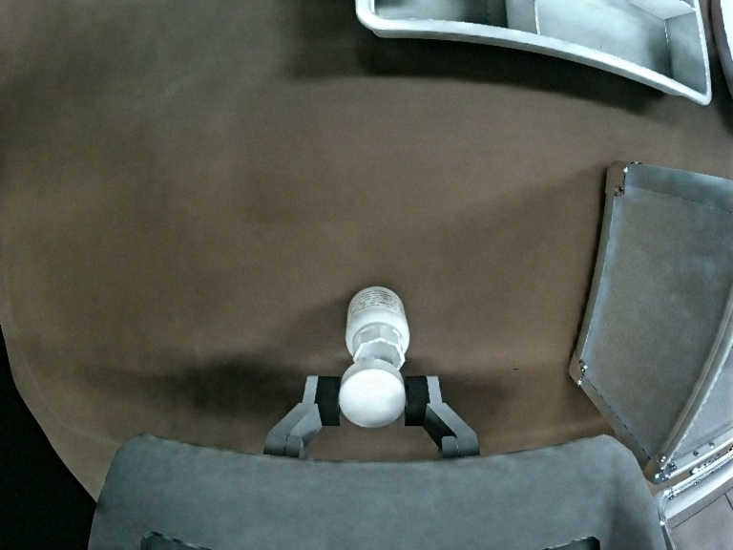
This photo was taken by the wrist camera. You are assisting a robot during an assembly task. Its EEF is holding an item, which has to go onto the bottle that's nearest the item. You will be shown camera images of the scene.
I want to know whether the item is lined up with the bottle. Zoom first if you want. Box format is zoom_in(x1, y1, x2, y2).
zoom_in(300, 310, 420, 430)
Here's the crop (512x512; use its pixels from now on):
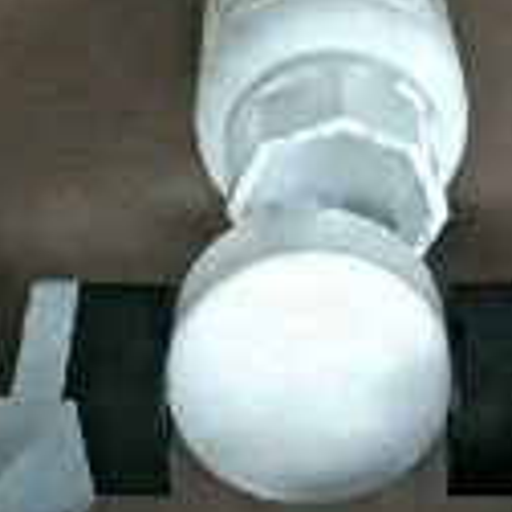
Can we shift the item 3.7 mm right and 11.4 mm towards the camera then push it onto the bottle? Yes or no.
No. Swing the item's tail end 14° away from the camera, pivoting on its leading end. Then make that move, and slide it straight on.
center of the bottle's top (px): (338, 213)
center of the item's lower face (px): (309, 329)
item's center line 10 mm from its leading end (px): (310, 370)
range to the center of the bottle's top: 16.0 cm
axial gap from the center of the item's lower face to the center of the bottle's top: 5.9 mm
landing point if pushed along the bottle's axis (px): (308, 296)
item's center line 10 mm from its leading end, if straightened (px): (311, 388)
